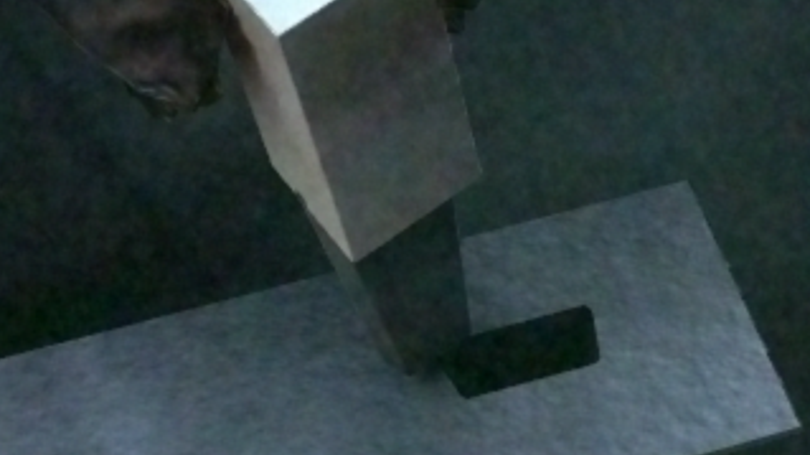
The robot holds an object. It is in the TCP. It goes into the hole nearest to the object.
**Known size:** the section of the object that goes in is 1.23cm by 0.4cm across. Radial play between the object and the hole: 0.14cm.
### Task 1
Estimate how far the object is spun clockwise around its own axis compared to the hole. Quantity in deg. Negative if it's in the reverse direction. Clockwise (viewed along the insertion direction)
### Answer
-18

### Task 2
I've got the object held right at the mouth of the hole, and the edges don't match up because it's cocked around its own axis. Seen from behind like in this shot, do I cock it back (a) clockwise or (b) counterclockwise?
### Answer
a

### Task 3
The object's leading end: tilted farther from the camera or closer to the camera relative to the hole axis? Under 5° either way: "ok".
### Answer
Farther

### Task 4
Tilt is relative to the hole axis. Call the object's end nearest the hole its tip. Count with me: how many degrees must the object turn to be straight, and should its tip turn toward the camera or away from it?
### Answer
10 degrees, toward the camera.

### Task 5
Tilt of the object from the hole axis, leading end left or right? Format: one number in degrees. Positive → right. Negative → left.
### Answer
5

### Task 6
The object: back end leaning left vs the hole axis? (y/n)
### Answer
Yes

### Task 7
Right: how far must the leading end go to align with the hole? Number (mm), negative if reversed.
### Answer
8.2

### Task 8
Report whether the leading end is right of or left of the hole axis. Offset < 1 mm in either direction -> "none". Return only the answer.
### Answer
Left

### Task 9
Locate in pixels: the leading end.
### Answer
(430, 345)

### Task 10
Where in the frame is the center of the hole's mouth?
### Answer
(521, 352)

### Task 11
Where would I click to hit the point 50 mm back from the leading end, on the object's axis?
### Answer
(341, 53)

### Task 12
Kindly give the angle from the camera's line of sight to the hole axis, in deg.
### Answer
36°

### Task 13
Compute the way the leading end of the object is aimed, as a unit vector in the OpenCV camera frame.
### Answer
[0.04, 0.50, 0.87]

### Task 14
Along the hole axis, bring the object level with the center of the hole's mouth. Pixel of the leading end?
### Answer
(431, 358)
